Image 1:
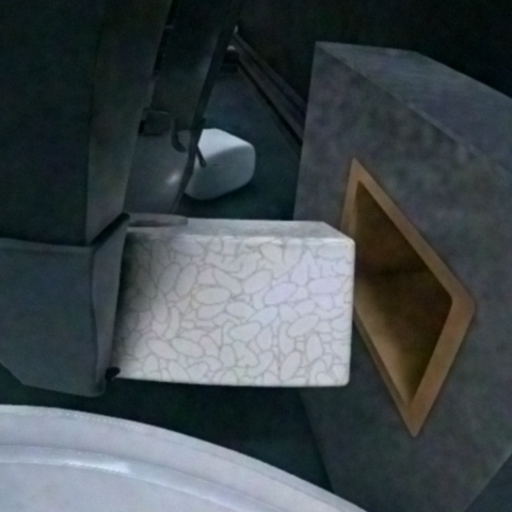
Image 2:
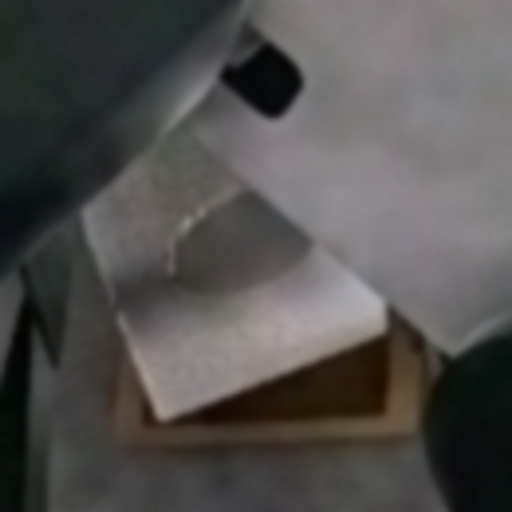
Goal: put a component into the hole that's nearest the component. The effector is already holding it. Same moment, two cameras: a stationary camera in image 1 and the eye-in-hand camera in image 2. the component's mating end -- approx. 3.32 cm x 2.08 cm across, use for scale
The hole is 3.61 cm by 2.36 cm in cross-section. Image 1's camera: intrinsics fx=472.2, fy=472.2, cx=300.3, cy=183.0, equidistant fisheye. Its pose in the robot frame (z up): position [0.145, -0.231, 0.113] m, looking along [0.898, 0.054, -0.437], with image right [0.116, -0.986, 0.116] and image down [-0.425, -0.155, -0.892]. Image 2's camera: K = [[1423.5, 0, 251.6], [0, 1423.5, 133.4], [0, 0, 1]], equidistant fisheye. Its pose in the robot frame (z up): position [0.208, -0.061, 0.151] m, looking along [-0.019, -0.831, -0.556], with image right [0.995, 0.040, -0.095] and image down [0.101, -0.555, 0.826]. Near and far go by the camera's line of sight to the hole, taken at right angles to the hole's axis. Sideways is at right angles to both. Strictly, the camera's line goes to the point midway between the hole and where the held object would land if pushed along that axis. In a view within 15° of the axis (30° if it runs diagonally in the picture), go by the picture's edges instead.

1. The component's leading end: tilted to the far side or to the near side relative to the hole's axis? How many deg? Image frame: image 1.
11 degrees to the near side

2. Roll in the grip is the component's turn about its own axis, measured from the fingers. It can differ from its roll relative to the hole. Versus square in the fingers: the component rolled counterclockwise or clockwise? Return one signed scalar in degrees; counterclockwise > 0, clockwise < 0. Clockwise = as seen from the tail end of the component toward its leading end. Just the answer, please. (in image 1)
18

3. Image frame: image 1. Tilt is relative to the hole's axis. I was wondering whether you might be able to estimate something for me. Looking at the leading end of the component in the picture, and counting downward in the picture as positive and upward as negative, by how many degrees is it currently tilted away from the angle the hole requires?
+5°

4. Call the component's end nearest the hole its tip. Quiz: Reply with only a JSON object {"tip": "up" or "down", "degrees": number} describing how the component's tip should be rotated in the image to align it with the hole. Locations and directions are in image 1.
{"tip": "up", "degrees": 5}

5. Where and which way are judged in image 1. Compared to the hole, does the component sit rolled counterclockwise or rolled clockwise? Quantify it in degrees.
27 degrees counterclockwise

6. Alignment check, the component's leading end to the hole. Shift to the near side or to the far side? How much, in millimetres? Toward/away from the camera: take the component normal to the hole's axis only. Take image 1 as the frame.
0 mm

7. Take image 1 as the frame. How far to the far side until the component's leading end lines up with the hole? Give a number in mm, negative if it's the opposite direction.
0

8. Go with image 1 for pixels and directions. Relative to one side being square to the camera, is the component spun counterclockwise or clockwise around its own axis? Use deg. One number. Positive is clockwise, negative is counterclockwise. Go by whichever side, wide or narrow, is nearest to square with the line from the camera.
12

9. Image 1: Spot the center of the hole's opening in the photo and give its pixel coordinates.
(383, 286)

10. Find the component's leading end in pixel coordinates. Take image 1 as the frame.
(336, 290)

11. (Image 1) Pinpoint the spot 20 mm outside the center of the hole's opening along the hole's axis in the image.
(268, 296)

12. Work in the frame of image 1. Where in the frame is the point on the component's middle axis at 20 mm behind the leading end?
(214, 288)

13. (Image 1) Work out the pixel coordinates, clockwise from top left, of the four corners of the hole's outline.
(358, 178), (454, 300), (408, 410), (339, 277)

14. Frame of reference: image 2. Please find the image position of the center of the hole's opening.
(267, 345)

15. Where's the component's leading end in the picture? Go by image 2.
(248, 318)

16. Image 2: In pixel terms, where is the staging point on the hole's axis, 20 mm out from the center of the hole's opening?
(218, 279)

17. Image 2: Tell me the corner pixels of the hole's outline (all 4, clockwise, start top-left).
(160, 282), (394, 262), (386, 415), (140, 427)

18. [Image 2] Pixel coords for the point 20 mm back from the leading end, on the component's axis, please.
(230, 237)

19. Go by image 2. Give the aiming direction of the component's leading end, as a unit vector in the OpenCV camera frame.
[0.12, 0.62, 0.78]

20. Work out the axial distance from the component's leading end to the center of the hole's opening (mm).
9

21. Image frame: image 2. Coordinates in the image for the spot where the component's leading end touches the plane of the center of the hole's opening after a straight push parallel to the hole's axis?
(268, 346)

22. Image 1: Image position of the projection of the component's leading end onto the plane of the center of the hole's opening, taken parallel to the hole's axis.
(382, 285)
